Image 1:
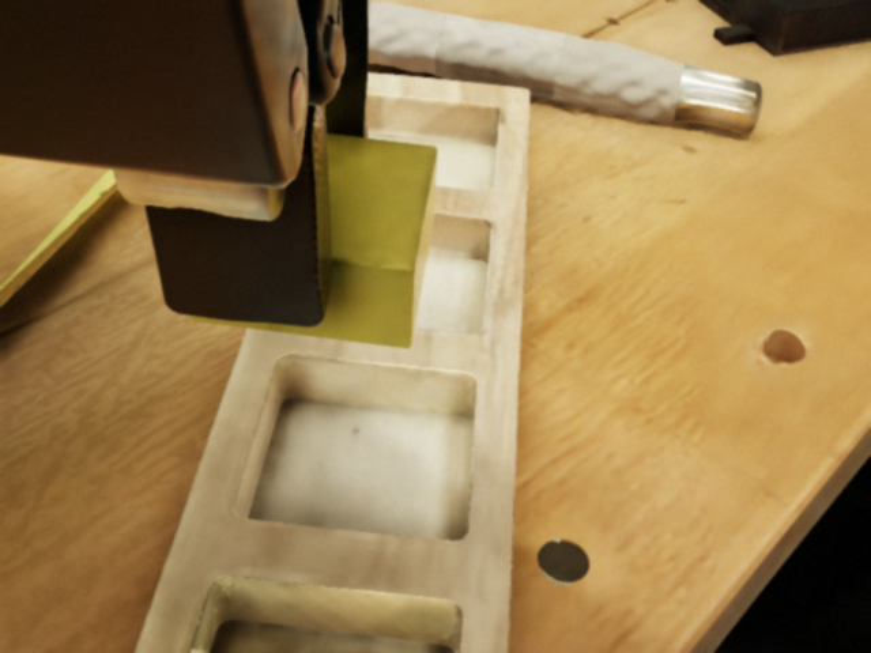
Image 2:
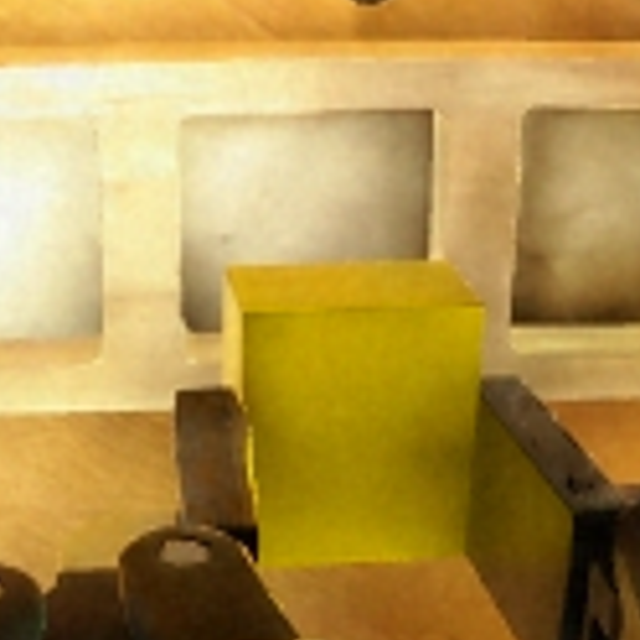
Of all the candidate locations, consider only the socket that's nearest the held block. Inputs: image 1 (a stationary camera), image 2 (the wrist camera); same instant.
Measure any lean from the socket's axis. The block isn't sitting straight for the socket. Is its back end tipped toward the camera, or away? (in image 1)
Toward
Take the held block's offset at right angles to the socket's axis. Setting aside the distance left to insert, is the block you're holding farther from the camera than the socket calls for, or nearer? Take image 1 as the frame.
Farther
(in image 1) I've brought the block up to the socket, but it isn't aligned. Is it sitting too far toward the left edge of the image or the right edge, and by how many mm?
The left edge, 7.9 mm
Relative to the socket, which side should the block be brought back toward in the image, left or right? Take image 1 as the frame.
Right
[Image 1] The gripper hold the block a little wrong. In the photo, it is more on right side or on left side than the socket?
Left side
